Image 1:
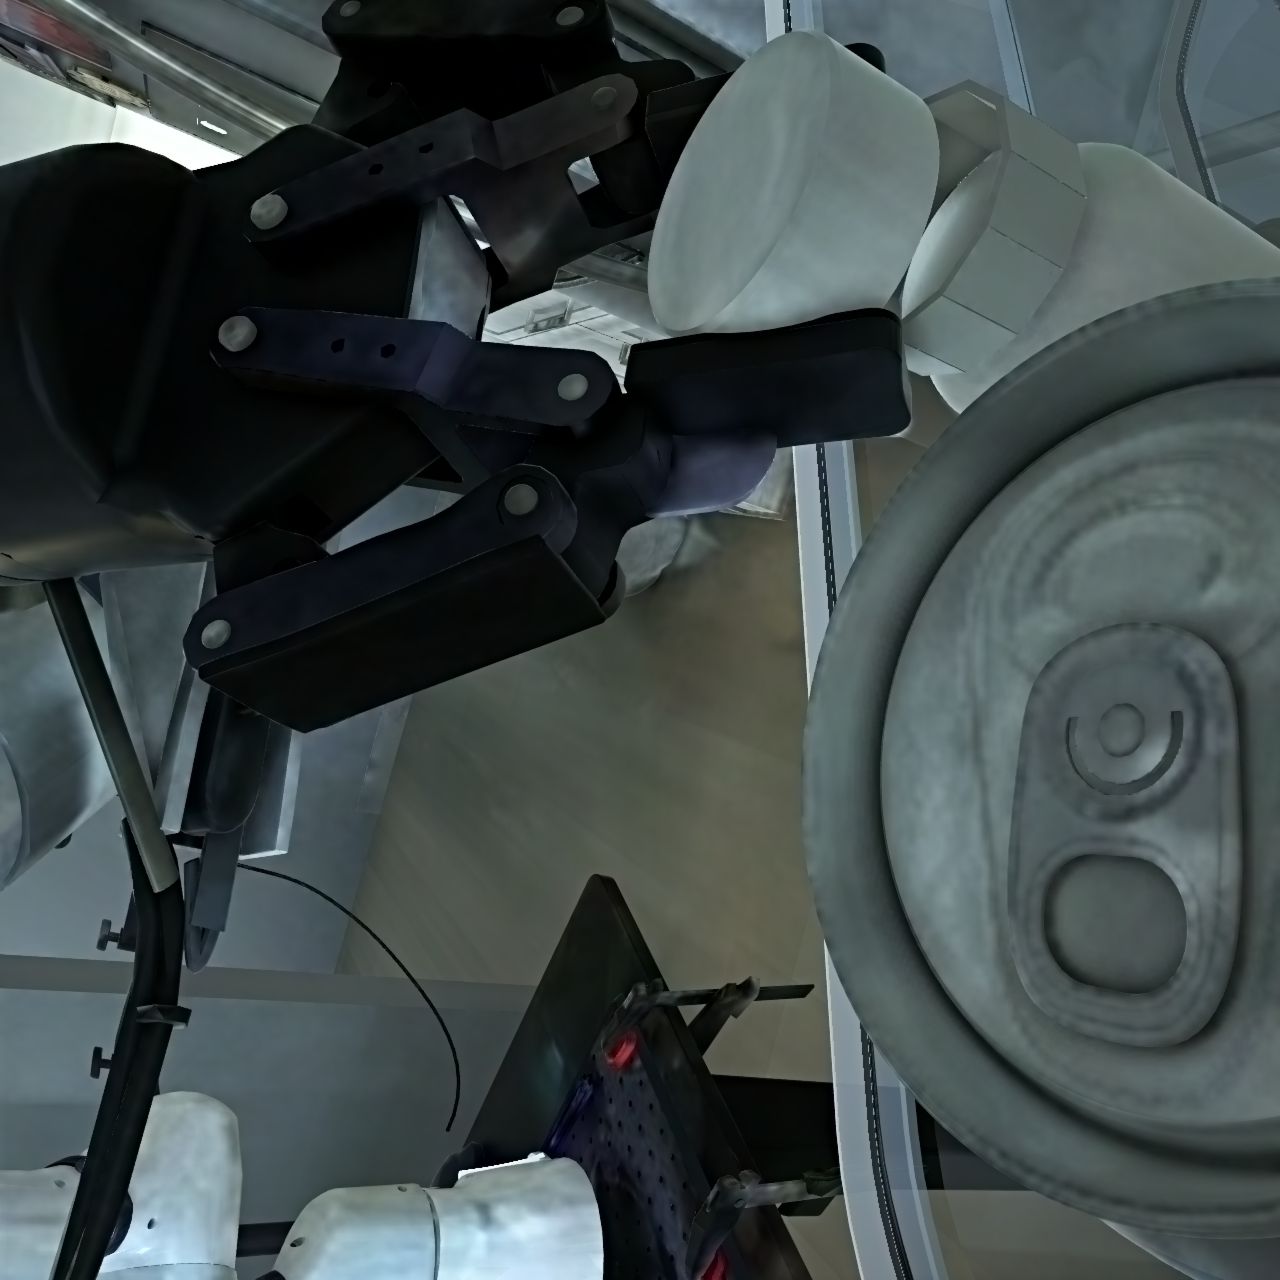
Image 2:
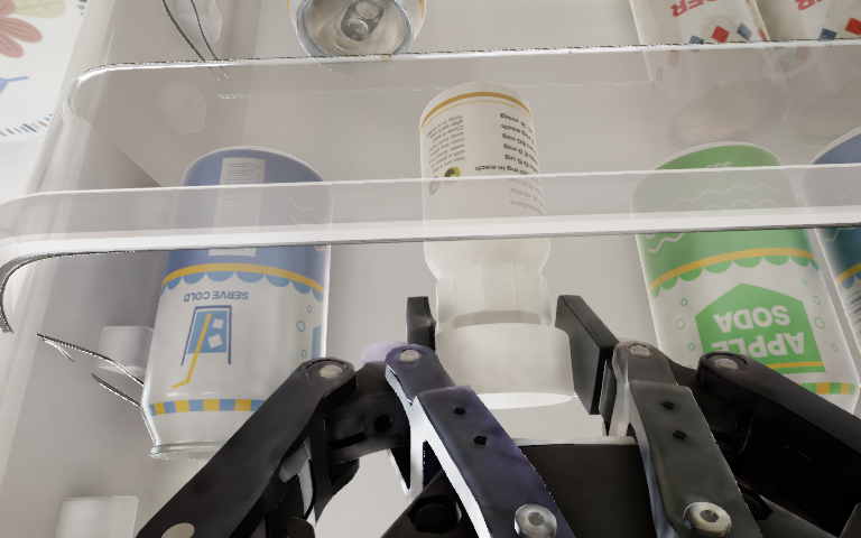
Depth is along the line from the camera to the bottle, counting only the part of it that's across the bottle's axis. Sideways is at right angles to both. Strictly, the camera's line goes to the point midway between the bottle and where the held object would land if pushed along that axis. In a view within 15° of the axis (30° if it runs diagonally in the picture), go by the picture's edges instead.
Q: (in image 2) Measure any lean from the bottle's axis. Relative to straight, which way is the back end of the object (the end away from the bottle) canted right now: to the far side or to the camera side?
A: Far side
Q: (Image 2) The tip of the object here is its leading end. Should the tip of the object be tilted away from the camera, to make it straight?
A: Yes
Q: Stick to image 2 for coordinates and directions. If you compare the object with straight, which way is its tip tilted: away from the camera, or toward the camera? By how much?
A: Toward the camera, 1.9 degrees
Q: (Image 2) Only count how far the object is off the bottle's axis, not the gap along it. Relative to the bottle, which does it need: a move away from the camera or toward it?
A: away
